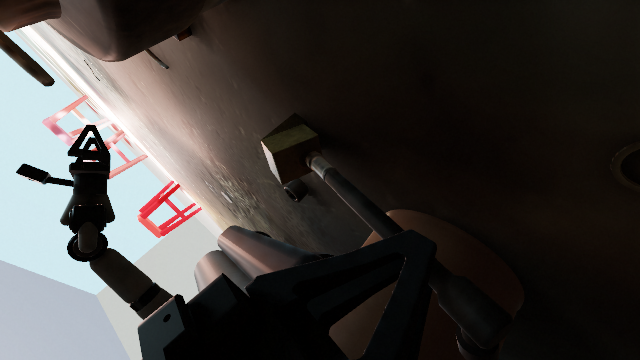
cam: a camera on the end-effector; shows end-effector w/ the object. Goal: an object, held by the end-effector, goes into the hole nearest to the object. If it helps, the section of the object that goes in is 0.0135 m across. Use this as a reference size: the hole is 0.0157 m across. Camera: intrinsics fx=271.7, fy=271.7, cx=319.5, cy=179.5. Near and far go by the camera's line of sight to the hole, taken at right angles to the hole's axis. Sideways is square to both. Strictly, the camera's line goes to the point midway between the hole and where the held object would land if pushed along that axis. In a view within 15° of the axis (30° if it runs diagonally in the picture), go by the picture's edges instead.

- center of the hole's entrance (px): (308, 158)
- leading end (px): (312, 158)
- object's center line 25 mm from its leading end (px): (327, 172)
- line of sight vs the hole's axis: 35°
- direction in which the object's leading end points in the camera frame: [-0.45, -0.46, 0.77]
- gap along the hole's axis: 2 mm
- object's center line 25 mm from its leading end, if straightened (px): (327, 172)
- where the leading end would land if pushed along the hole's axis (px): (311, 157)
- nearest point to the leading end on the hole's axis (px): (309, 159)

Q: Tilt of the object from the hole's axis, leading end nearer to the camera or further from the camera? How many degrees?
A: 0°

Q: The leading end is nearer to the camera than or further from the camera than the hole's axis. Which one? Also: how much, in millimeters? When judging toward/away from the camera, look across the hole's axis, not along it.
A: further, 2 mm

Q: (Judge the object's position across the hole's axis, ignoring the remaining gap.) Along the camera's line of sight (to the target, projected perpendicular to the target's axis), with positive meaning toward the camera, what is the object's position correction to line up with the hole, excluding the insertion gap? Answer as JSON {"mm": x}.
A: {"mm": 2}
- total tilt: 0°
